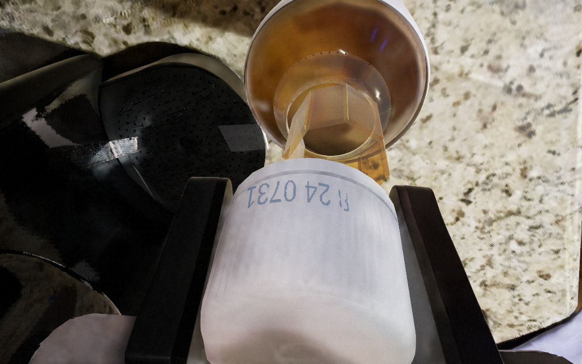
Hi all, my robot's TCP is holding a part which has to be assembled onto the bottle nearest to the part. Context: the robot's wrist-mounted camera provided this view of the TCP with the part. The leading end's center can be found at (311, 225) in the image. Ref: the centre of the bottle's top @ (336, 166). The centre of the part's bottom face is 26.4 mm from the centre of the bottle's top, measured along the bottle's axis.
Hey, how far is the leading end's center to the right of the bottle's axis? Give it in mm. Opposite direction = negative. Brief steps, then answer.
Leading end at (311, 225), bottle at (336, 166)
Gap along the axis ≈ 26.4 mm
Pushed straight on, it lands at (318, 155)
Its miss has a component of 17.9 px left
Scale that way ≈ 4.21 px/mm
Offset = 17.9 / 4.21 = 4.3 mm
=> -4.3

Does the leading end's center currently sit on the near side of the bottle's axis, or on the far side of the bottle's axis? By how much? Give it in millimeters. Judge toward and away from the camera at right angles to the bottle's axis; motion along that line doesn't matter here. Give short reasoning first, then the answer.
Leading end at (311, 225), bottle at (336, 166)
Gap along the axis ≈ 26.4 mm
Pushed straight on, it lands at (318, 155)
Its miss has a component of 9.8 px to the near side
Scale that way ≈ 3.65 px/mm
Offset = 9.8 / 3.65 = 2.7 mm
=> 2.7 mm to the near side

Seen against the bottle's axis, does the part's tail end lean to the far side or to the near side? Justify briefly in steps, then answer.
Leading end at (311, 225)
20 mm back along its center line: (303, 326)
If it were straight, that would be at (301, 316)
The difference has a component of 10.5 px to the far side
At about 4.58 px/mm, that's 10.5 / 4.58 = 2.3 mm
Its tail end leans asin(2.3 / 20) = 7° that way, so its leading end points to the near side
=> Far side
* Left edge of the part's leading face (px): (228, 220)
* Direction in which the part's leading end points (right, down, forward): [0.10, -0.63, 0.77]
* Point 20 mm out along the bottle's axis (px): (334, 217)
